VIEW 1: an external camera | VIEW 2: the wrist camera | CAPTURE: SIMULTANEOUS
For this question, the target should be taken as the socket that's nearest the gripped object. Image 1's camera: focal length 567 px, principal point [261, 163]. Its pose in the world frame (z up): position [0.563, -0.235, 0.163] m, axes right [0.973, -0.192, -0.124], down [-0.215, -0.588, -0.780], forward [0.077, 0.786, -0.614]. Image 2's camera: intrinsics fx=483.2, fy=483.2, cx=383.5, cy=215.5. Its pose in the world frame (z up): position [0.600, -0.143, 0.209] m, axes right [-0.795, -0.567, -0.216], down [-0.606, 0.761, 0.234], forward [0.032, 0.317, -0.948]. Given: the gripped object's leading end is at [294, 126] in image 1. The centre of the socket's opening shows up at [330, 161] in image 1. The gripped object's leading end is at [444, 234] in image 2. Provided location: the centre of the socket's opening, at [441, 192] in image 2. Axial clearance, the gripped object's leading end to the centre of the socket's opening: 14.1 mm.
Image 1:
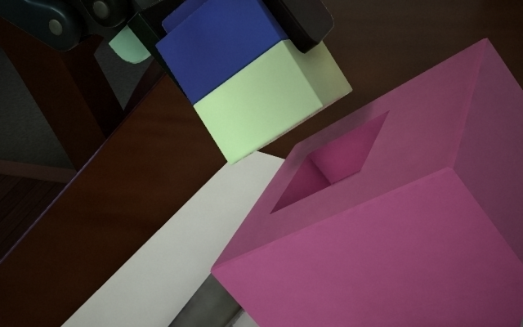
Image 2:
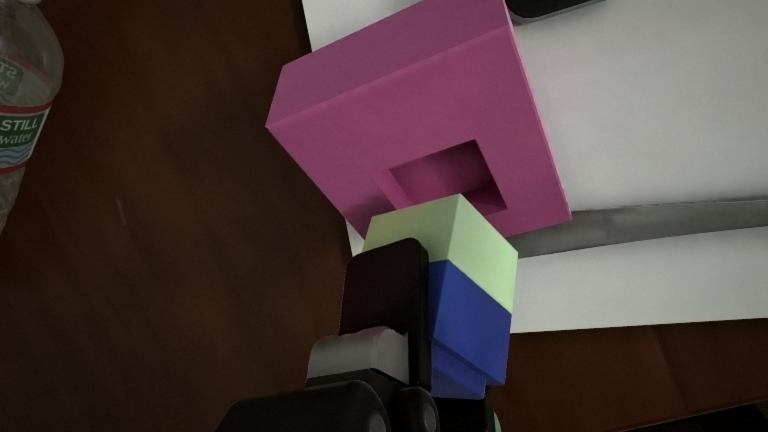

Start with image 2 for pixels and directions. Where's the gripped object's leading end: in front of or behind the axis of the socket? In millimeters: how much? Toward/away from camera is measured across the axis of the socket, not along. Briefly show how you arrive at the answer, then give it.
Image 2: leading end at [444, 234], socket at [441, 192]
Image 1: leading end at [294, 126], socket at [330, 161]
Let g be the gap along the axis, d the offset away from image 2's camera, and s the offset to the right in image 2
s ≈ 0.1 mm
In image 2 it looks 12.4 mm out along the axis: 0.74 g + 0.68 d = 12.4
In image 1 it looks 14.2 mm out along the axis: 0.96 g + 0.23 d - 0.17 s = 14.2
Solving: g = 14.1 mm, d = 2.9 mm
Answer: Behind, 2.9 mm
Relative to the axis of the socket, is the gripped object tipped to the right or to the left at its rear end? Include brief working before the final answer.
Leading end at [444, 234]
20 mm back along its center line: [432, 295]
If it were straight, that would be at [448, 292]
The difference has a component of 16.0 px to the left
At about 3.68 px/mm, that's 16.0 / 3.68 = 4.3 mm
Its rear end leans asin(4.3 / 20) = 12° that way, so its leading end points to the right
Answer: Left
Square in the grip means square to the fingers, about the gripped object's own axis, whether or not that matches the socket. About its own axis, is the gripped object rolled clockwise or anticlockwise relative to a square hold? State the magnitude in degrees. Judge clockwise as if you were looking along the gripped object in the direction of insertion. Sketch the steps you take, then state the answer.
Across its leading end, its midline runs from [403, 242] to [491, 224]
Square in the fingers, that would run from [399, 238] to [495, 229]
So it's rolled about 9° anticlockwise
Answer: Anticlockwise, 9°
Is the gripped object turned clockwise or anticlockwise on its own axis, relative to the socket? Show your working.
Across its leading end, its midline runs from [403, 242] to [491, 224]
Matched to the socket, that would run from [397, 236] to [496, 230]
So it's rolled about 12° anticlockwise
Answer: Anticlockwise
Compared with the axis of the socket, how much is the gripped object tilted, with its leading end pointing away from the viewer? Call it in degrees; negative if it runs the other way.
-6
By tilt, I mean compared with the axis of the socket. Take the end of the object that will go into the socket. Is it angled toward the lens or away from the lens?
Toward the lens
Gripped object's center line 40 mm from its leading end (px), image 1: [220, 7]
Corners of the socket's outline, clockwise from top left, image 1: [307, 154], [390, 109], [360, 171], [269, 214]
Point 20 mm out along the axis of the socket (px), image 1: [287, 107]
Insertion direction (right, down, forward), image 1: [0.62, 0.75, 0.21]
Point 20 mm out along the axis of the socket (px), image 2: [444, 243]
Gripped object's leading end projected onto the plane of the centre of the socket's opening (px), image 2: [442, 198]
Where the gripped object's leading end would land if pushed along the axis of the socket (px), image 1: [323, 163]
